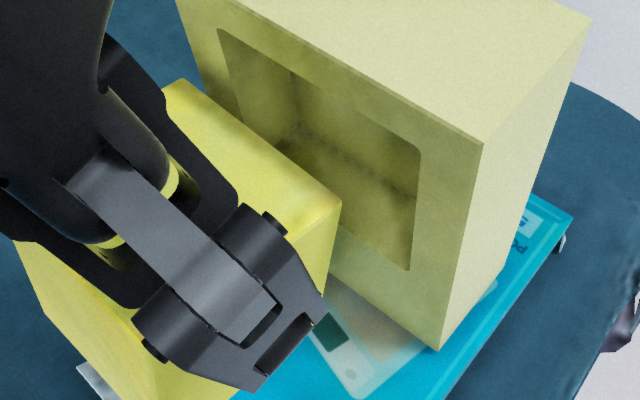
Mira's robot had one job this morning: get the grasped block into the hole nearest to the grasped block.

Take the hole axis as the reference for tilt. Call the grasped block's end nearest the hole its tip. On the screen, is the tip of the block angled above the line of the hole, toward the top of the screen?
No

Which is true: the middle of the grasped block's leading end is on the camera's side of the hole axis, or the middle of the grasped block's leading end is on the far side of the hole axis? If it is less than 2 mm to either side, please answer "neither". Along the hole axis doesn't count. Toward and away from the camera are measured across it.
Far side

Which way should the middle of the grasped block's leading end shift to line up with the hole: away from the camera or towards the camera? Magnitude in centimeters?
Towards, 3.13 cm

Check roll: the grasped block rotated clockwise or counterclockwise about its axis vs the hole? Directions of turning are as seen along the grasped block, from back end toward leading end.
Clockwise

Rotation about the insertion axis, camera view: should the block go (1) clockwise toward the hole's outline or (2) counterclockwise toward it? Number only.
2

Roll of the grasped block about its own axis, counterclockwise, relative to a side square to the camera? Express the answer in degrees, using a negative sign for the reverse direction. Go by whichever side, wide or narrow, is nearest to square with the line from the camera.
30.3

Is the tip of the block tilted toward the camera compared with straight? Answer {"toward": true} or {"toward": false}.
{"toward": false}

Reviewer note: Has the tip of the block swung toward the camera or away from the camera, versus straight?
The tip has swung 10.2° away from the camera.
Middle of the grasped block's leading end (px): (257, 204)
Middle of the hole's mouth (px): (320, 159)
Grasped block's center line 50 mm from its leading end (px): (139, 286)
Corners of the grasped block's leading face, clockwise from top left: (184, 74), (345, 199), (321, 320), (194, 207)
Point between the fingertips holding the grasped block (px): (185, 247)
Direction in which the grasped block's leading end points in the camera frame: [0.69, -0.51, 0.52]
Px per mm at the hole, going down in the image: 3.2
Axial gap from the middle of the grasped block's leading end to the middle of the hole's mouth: 1.57 cm
